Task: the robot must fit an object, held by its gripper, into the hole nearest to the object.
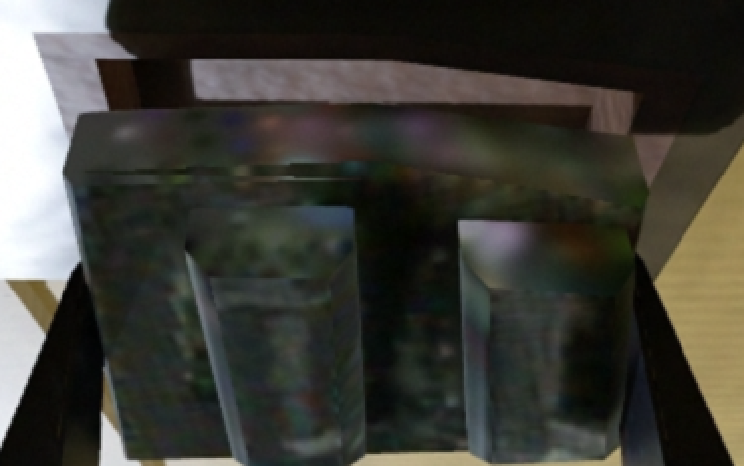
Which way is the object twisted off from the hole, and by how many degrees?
Counterclockwise, 2.3°
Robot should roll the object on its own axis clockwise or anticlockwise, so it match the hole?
clockwise
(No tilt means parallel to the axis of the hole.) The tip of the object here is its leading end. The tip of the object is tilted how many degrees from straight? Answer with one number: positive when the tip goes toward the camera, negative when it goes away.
-20.7°
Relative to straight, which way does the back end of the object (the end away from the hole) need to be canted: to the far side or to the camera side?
Far side
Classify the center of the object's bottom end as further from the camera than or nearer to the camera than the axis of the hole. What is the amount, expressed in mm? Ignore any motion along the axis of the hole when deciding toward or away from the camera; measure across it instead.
0.0 mm
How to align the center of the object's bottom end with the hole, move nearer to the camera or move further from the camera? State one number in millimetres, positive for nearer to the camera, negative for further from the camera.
0.0
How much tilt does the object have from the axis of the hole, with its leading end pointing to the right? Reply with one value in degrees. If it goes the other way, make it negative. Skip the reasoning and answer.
-0.9
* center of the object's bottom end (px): (360, 258)
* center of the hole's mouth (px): (366, 172)
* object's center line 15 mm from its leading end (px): (361, 363)
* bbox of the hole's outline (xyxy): [94, 58, 642, 256]
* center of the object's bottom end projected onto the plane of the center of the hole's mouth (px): (360, 171)
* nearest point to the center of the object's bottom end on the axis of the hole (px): (366, 258)
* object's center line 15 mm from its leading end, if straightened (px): (358, 390)
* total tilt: 20.7 degrees
